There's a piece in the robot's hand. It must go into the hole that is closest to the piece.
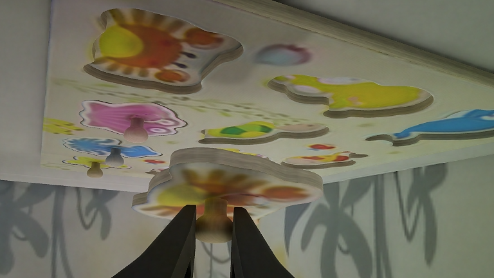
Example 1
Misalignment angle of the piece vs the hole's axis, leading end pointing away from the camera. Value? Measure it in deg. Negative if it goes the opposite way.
11.0
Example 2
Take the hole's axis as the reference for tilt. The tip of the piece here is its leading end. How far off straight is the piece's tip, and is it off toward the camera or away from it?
11.0°, away from the camera
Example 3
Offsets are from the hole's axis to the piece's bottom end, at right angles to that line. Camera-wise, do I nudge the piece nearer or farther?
farther
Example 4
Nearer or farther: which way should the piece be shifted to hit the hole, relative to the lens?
Farther
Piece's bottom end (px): (221, 191)
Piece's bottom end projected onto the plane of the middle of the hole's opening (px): (229, 55)
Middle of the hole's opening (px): (159, 61)
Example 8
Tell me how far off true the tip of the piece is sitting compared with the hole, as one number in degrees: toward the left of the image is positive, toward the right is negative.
-1.8°
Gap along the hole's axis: 44.2 mm
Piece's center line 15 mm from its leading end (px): (217, 241)
